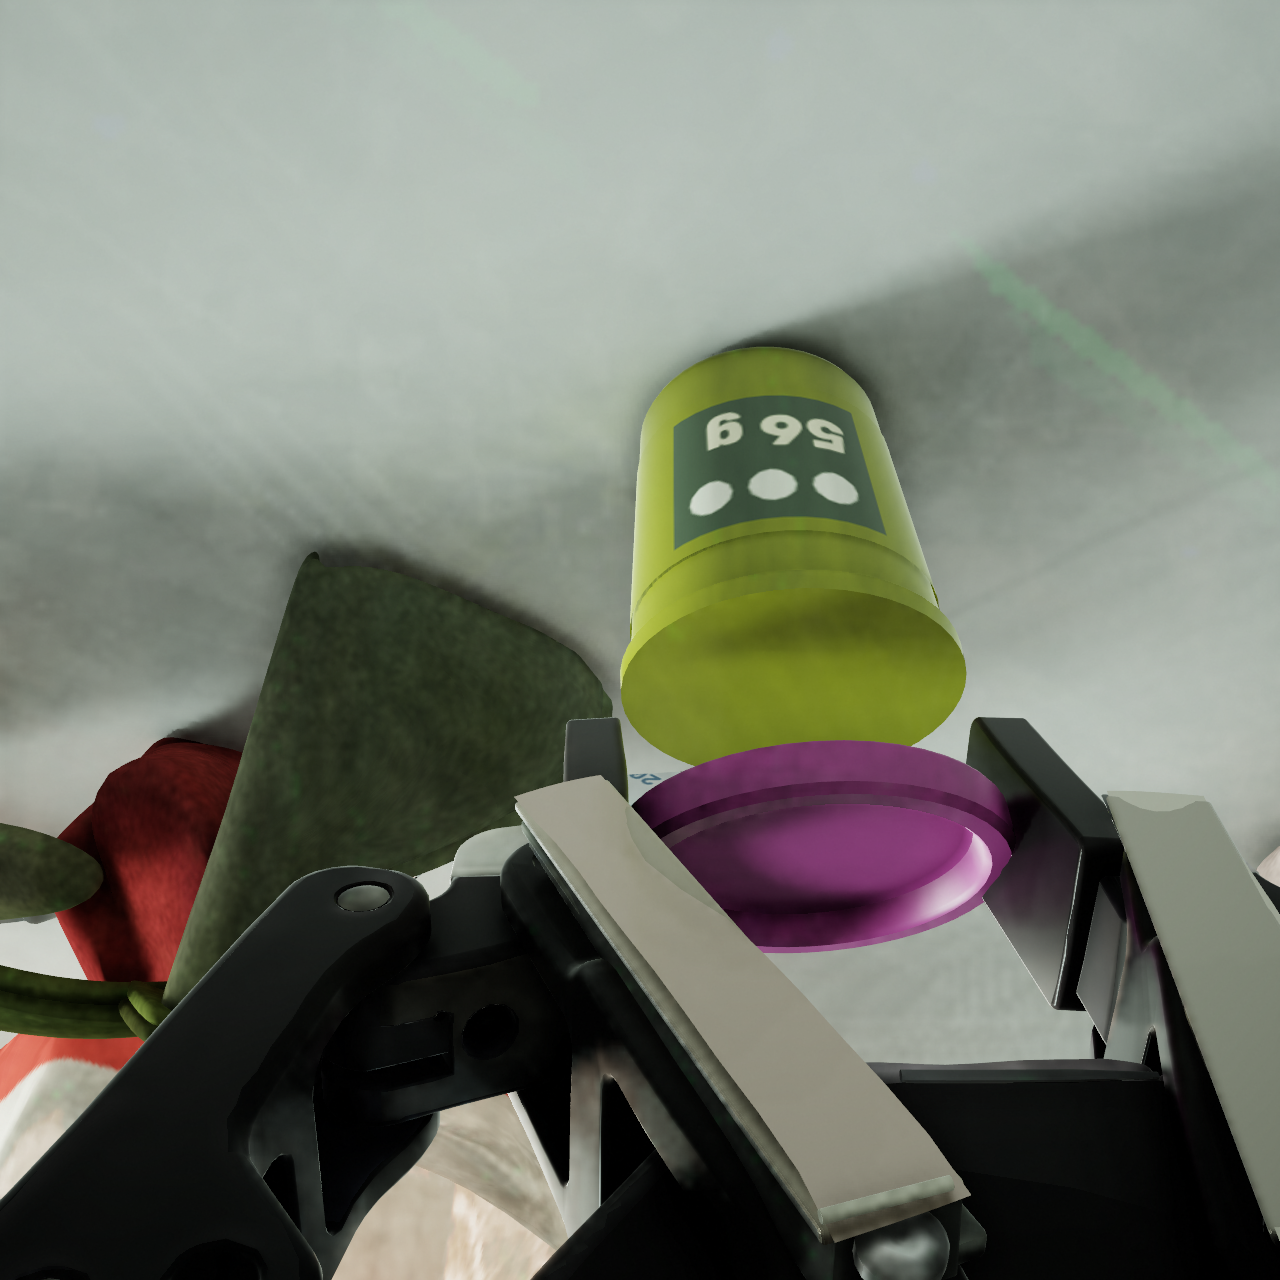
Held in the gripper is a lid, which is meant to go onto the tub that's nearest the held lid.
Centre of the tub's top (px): (792, 693)
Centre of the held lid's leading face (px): (808, 836)
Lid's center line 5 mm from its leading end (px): (812, 873)
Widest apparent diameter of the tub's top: 346 px
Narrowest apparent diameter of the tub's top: 187 px
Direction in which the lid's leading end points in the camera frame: [-0.03, -0.82, 0.56]
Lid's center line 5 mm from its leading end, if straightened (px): (811, 872)
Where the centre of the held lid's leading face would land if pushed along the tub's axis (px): (796, 702)

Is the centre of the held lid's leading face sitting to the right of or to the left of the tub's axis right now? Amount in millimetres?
0.5 mm right

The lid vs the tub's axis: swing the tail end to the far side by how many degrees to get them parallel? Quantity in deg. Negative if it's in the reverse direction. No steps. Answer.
-1

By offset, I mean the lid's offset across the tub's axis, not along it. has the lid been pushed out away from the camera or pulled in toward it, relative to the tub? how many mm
pushed out away from the camera, 2.2 mm

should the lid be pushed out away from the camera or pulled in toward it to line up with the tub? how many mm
pulled in toward the camera, 2.2 mm

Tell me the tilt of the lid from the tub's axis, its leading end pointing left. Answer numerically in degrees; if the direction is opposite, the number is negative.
1

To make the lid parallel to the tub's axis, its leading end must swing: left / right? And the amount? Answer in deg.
1° right
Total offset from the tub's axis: 2.2 mm
